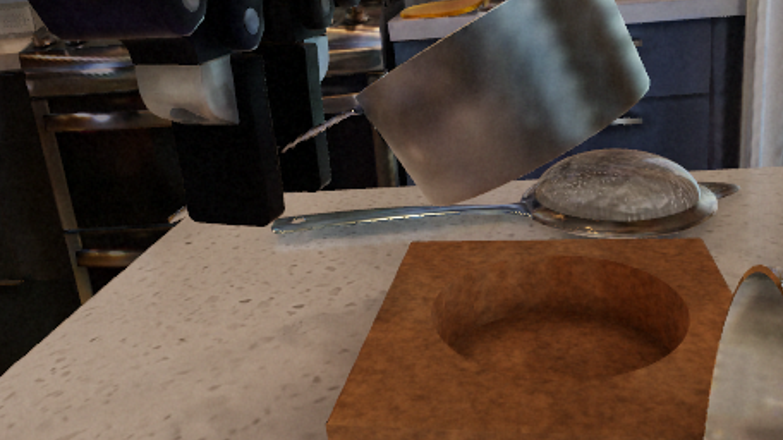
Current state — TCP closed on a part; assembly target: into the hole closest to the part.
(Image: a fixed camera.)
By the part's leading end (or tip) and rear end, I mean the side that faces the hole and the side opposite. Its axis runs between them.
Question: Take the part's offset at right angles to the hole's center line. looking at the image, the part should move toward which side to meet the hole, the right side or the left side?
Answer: the right side
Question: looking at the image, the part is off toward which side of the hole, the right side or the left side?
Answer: the left side
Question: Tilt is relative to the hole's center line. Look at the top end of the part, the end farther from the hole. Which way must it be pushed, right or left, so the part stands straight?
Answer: Right
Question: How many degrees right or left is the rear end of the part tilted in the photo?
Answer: 27° left.
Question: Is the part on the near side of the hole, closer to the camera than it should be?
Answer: Yes
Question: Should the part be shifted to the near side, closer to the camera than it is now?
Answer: No
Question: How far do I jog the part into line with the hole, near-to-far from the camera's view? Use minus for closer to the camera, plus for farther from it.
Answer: +3.0 mm
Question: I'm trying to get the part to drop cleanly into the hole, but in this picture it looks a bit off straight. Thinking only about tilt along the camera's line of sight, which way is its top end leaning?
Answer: Away from the camera
